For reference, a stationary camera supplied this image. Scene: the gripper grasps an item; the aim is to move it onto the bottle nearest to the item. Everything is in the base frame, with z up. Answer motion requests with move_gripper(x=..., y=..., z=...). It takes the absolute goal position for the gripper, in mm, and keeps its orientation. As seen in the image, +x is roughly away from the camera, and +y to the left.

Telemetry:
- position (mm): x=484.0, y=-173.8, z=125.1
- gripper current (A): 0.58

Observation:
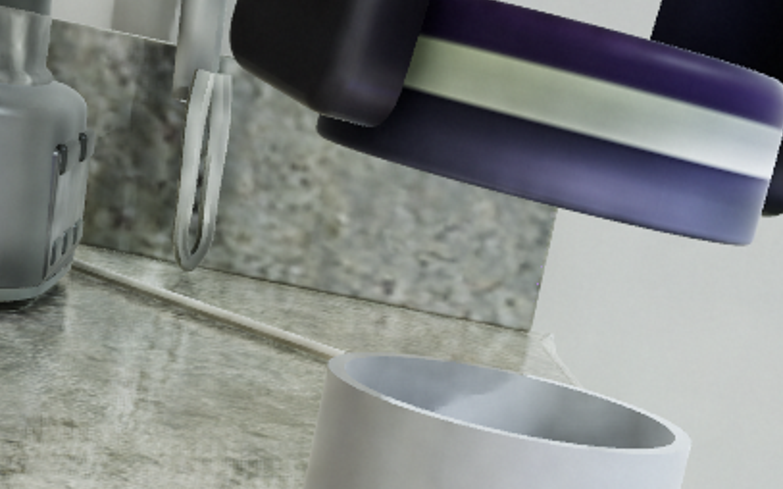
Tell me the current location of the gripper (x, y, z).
x=484.0, y=-173.8, z=125.1
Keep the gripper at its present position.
move_gripper(x=484.0, y=-173.8, z=125.1)
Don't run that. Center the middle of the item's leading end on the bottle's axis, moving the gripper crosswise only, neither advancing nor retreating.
move_gripper(x=484.7, y=-175.9, z=125.1)
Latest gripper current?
0.58 A
